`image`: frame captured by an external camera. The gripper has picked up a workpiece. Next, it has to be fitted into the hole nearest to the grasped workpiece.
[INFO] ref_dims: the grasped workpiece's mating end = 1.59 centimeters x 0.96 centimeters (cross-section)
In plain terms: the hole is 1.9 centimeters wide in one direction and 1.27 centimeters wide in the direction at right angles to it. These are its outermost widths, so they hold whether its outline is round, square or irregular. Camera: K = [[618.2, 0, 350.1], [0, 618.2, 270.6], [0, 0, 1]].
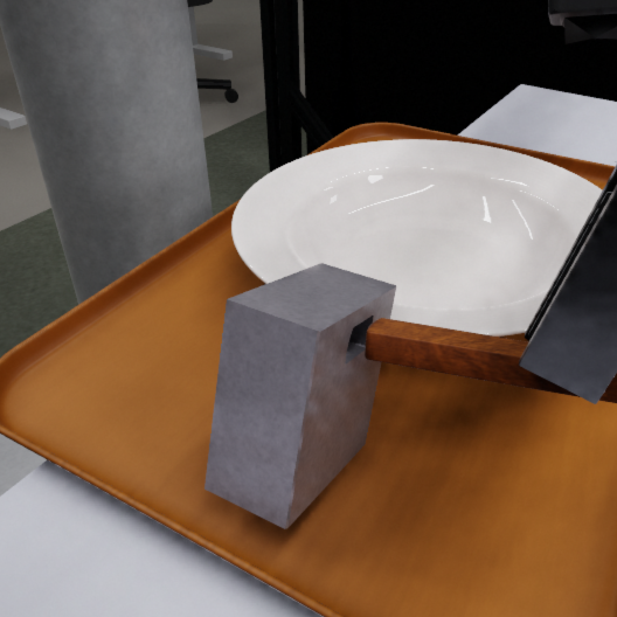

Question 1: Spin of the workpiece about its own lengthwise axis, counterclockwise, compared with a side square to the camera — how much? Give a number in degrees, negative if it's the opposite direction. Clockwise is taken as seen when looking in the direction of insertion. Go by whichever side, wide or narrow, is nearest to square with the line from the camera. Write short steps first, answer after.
Across its leading end, its midline runs from (368, 350) to (369, 323)
Square to the camera, that would run from (366, 351) to (371, 323)
So it's rolled about 23° counterclockwise
So: 23
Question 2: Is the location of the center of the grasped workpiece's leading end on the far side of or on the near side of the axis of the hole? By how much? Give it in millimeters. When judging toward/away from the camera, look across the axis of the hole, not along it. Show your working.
Leading end at (369, 337), hole at (359, 339)
Gap along the axis ≈ 3.3 mm
Pushed straight in, it lands at (360, 334)
Its miss has a component of 1.1 px to the near side
Scale that way ≈ 0.98 px/mm
Offset = 1.1 / 0.98 = 1.1 mm
So: 1.1 mm to the near side
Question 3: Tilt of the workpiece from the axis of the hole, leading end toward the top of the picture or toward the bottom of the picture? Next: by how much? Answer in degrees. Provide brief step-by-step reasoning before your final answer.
Leading end at (369, 337)
30 mm back along its center line: (459, 353)
If it were straight, that would be at (455, 366)
The difference has a component of 14.5 px toward the top of the picture
At about 3.19 px/mm, that's 14.5 / 3.19 = 4.5 mm
Its rear end leans asin(4.5 / 30) = 9° that way, so its leading end points toward the bottom of the picture
So: 9° down
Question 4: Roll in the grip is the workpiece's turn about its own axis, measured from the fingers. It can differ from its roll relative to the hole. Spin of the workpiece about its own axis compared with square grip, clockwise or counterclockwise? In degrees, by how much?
1° counterclockwise
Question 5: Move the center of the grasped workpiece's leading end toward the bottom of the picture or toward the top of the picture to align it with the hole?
Down
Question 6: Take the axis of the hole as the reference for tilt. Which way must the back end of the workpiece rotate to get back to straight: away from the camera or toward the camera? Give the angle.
Toward the camera, 4°
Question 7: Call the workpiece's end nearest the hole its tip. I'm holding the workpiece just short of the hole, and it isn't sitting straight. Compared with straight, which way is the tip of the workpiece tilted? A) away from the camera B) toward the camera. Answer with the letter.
B
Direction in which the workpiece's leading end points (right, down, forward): [-0.95, -0.13, 0.29]
